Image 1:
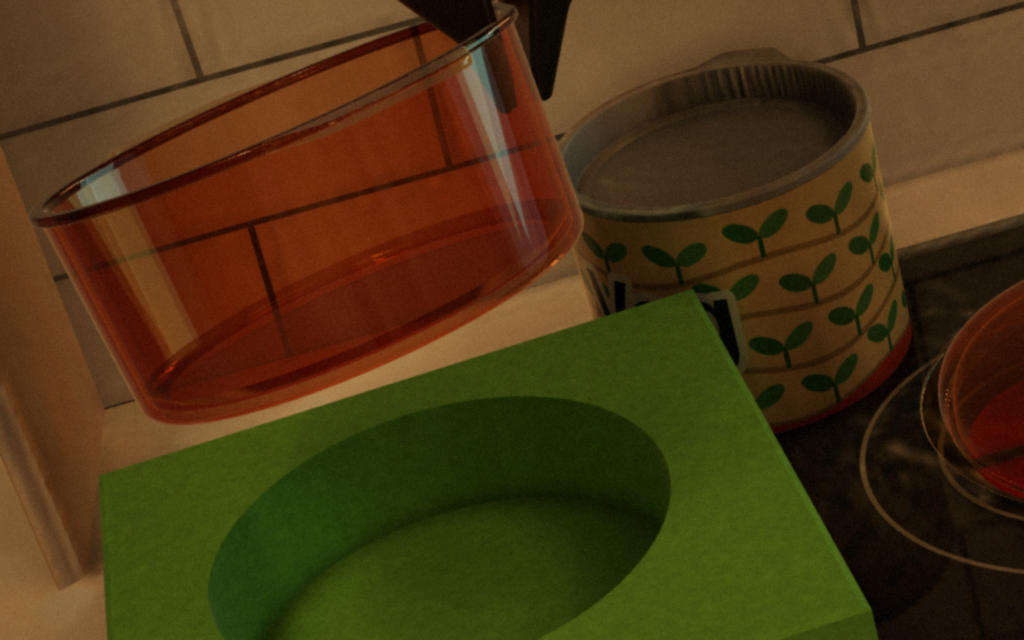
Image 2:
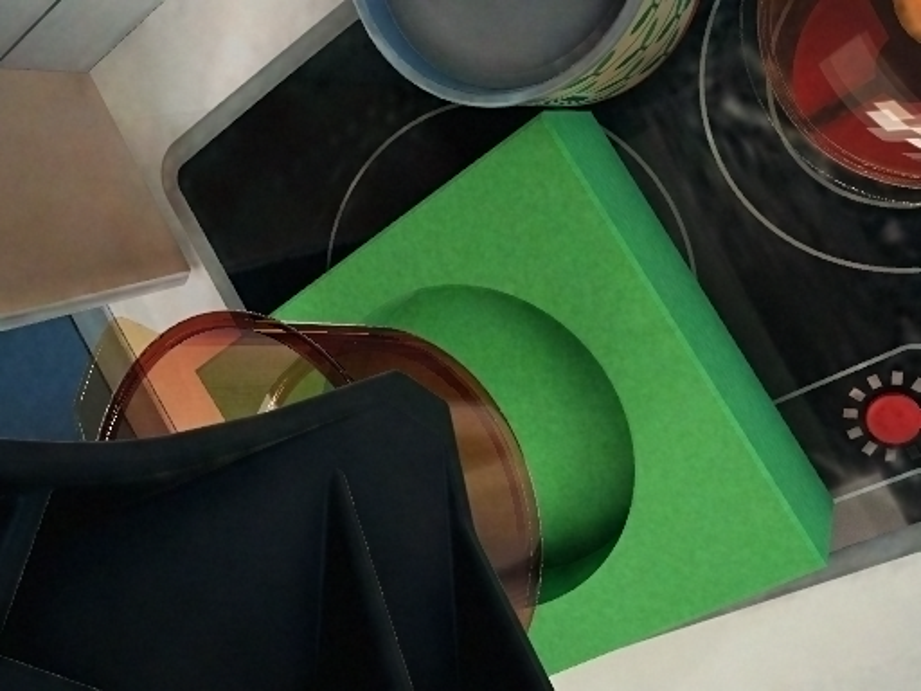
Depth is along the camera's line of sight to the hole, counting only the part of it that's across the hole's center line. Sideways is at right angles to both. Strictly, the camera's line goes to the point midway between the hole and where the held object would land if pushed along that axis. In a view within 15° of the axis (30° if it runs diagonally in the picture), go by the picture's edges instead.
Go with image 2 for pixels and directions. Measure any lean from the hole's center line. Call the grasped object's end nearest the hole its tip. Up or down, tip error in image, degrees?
Down 17°

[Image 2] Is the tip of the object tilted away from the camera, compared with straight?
No
